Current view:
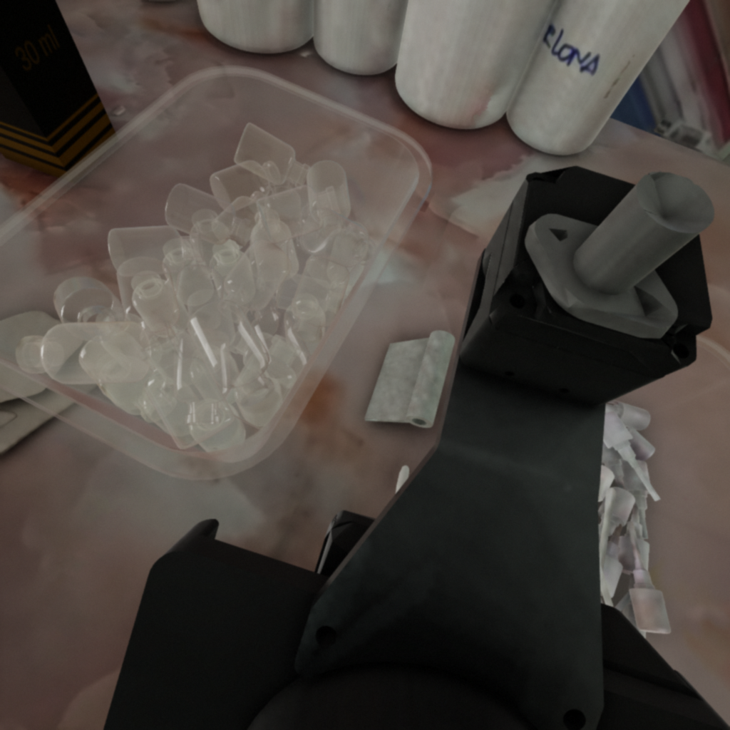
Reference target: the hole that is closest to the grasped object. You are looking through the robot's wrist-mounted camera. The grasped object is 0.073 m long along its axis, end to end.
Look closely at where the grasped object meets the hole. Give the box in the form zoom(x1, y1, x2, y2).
zoom(350, 390, 460, 500)
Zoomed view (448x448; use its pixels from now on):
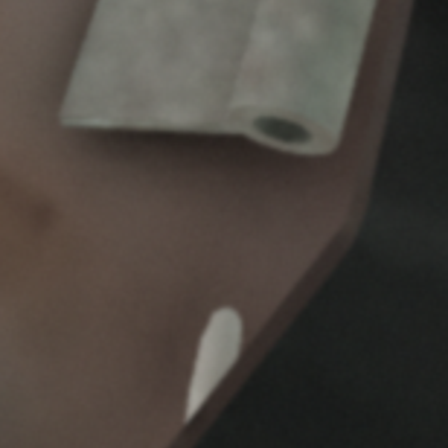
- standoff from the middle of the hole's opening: 21.4 mm
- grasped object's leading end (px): (229, 309)
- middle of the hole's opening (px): (282, 130)
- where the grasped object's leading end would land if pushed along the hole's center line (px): (279, 129)
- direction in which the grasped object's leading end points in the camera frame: [0.29, -0.91, 0.30]
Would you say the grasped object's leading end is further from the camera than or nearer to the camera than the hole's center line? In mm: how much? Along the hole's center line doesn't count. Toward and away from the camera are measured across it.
nearer, 0.1 mm
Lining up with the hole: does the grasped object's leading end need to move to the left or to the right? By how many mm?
right, 0.3 mm
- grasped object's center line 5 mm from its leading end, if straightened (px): (217, 353)
